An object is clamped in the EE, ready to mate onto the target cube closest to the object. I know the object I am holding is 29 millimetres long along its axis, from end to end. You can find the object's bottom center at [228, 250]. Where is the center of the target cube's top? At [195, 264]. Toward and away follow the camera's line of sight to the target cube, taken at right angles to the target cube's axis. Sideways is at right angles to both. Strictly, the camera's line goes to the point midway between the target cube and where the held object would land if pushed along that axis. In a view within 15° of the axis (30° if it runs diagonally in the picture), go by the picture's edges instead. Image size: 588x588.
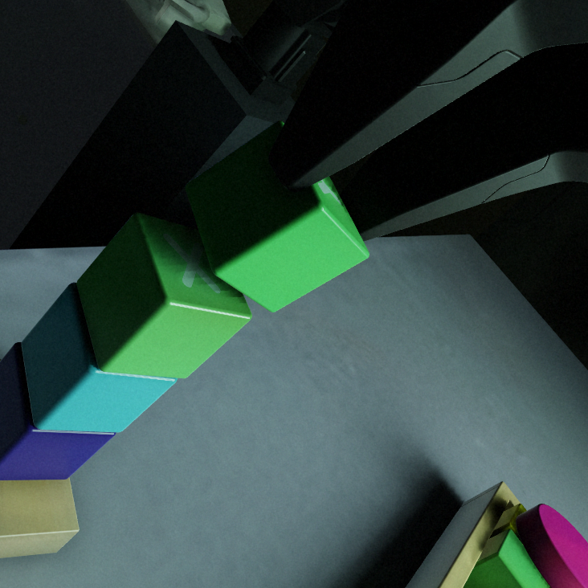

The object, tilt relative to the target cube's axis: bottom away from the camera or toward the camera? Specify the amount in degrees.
Toward, 10°
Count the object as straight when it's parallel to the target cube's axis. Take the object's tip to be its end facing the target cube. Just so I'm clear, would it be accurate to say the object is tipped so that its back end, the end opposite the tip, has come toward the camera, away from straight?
No
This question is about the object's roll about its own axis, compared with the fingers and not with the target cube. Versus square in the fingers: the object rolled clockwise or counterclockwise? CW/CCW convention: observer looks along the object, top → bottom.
Clockwise
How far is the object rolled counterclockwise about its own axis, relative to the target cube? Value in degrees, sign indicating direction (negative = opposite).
-3
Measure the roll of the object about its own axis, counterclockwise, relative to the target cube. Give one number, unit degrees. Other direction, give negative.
-3
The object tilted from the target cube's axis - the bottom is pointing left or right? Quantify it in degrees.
Left, 13°
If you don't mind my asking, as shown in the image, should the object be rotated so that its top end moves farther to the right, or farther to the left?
Its top end should move 13° farther to the left.
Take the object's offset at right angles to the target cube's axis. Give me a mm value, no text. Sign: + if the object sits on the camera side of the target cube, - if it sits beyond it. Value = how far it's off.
-6
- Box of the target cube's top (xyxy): [133, 208, 256, 318]
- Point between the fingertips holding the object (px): [309, 204]
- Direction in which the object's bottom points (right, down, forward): [-0.80, 0.51, 0.31]
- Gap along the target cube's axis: 6 mm
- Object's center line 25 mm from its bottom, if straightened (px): [294, 183]
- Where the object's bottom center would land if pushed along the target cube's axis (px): [213, 265]
